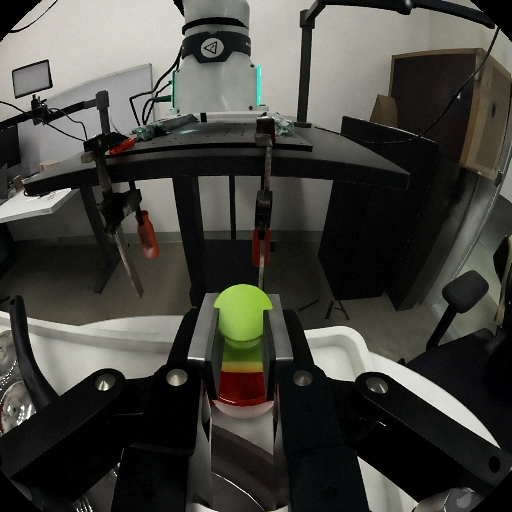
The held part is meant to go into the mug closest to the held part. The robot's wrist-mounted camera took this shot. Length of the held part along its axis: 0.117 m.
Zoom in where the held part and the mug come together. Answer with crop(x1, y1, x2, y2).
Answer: crop(160, 160, 440, 440)
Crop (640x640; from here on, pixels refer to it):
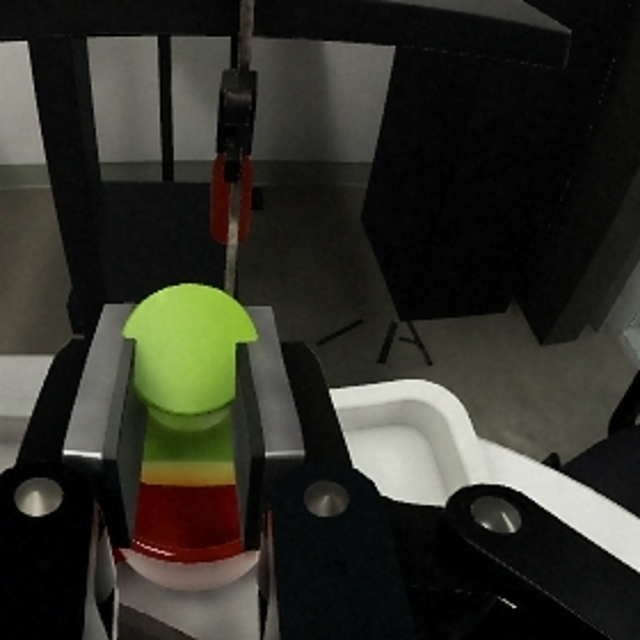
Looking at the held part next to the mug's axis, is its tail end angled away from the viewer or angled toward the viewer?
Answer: toward
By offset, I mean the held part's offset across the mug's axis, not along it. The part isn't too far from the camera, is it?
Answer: No, it isn't.
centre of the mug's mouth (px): [190, 444]
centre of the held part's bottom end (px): [192, 447]
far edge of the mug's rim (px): [188, 358]
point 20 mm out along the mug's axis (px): [189, 418]
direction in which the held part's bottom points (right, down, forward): [-0.04, 0.53, 0.84]
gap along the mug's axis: 6.2 mm
